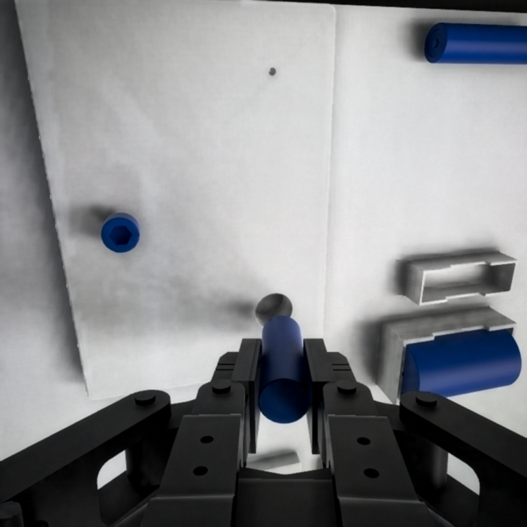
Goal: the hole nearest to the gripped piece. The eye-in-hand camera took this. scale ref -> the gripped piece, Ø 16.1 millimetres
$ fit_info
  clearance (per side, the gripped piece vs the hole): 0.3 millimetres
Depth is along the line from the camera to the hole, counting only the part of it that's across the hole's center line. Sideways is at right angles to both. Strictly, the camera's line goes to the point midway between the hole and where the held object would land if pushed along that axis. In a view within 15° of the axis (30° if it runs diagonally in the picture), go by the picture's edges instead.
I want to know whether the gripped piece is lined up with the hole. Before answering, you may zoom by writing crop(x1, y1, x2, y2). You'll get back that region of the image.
crop(200, 260, 370, 430)
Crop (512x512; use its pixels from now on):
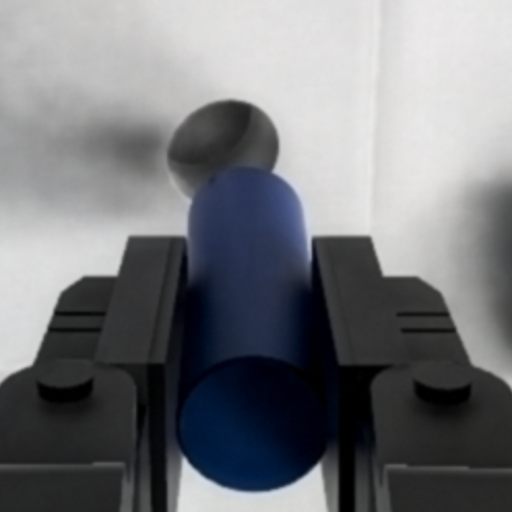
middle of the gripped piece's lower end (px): [246, 219]
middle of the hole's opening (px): [223, 153]
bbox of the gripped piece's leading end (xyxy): [188, 165, 304, 271]
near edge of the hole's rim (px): [196, 110]
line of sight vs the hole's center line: 31°
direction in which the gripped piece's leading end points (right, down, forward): [0.03, -0.28, 0.96]
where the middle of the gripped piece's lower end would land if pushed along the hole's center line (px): [222, 180]
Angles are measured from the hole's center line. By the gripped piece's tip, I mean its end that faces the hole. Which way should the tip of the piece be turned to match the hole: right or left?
Left
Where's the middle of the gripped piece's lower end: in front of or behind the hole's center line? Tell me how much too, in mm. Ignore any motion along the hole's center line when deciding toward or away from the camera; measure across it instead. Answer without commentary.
behind, 4 mm
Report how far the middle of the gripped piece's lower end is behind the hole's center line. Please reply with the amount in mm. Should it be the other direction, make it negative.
4
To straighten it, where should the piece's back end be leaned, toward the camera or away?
It should be leaned away from the camera.
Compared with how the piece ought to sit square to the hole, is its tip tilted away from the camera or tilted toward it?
Away from the camera
